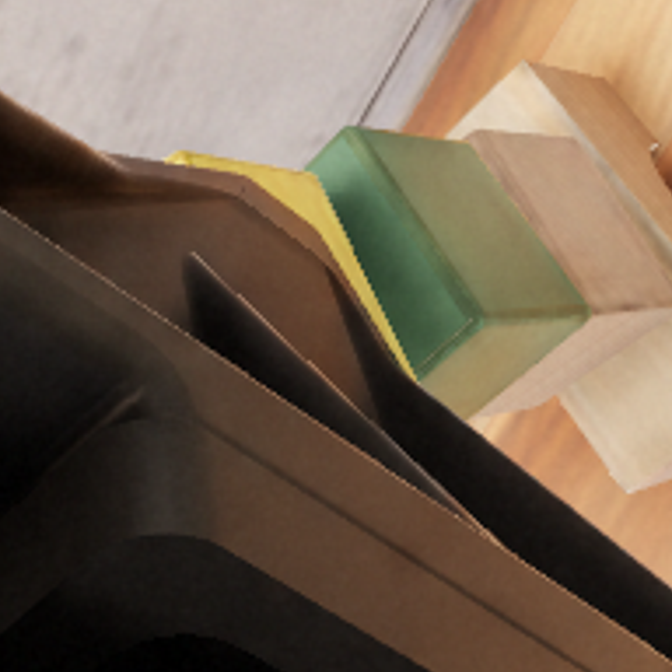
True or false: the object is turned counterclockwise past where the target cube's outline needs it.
False
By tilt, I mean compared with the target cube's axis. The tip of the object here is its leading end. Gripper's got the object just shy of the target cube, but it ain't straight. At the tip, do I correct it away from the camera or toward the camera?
Toward
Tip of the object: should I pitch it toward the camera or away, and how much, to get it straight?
Toward, 12°
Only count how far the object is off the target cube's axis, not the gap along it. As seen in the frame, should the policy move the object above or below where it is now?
Above
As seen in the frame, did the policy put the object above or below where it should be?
Below
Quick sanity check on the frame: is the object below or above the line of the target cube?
Below
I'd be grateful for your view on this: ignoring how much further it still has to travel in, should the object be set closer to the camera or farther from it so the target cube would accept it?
closer
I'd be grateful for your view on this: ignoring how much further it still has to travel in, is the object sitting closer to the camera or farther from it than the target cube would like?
farther
